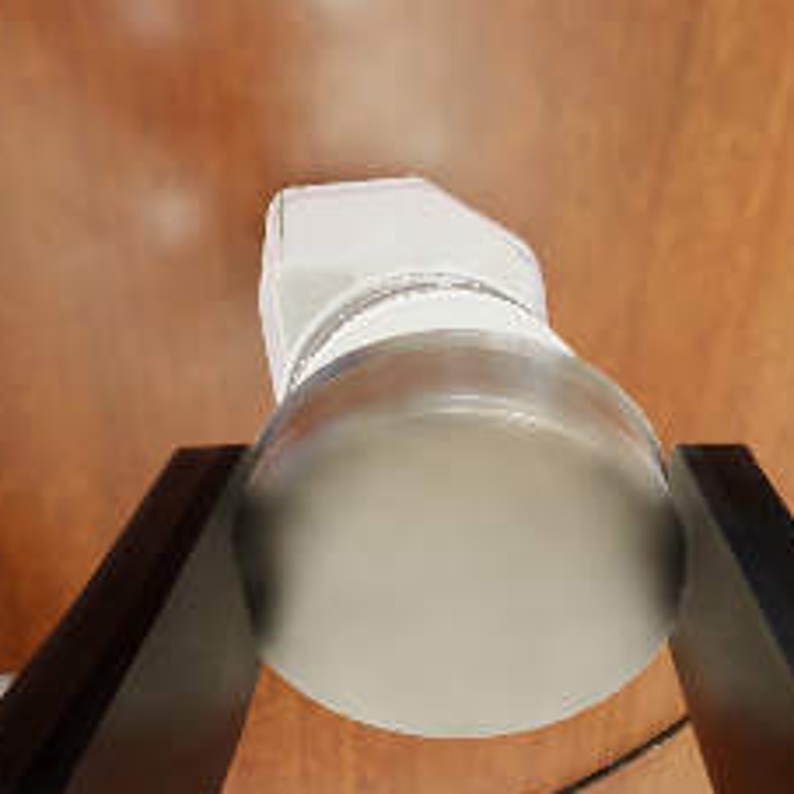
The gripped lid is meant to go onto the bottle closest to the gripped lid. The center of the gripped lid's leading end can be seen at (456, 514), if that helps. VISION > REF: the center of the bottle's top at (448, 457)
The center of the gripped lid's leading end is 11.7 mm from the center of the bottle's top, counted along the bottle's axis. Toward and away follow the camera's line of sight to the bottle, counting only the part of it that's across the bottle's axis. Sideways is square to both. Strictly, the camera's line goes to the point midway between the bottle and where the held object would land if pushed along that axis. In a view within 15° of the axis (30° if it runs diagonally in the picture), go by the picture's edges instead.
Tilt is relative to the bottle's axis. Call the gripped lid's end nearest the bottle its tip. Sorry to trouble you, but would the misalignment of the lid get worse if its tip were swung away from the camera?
No
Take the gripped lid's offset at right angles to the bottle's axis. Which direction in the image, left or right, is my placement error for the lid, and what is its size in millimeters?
Left, 1.7 mm
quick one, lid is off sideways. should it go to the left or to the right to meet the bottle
to the right
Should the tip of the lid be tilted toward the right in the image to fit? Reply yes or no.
no
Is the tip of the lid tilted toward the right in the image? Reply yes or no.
yes
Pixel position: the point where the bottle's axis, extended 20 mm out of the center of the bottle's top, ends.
(492, 554)
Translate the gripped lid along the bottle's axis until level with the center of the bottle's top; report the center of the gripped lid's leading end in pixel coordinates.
(435, 462)
